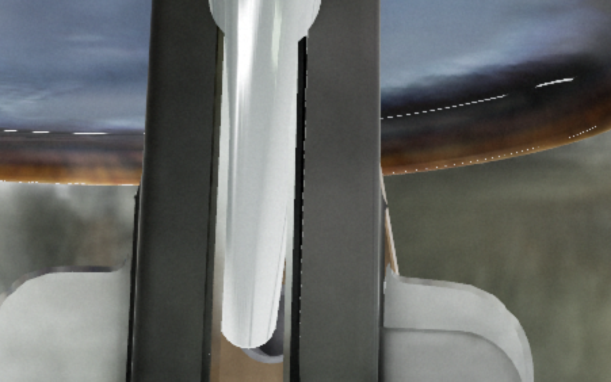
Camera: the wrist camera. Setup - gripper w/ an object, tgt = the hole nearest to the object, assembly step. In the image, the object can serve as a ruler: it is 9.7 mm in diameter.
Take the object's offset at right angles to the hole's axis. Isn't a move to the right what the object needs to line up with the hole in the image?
Yes
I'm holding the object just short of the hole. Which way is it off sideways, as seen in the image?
Left.
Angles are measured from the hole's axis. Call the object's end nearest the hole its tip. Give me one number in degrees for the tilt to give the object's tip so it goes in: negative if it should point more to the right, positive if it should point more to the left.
-9°
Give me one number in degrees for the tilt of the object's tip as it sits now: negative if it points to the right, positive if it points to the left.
+9°
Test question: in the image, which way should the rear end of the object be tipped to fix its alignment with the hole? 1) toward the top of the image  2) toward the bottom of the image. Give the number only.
2
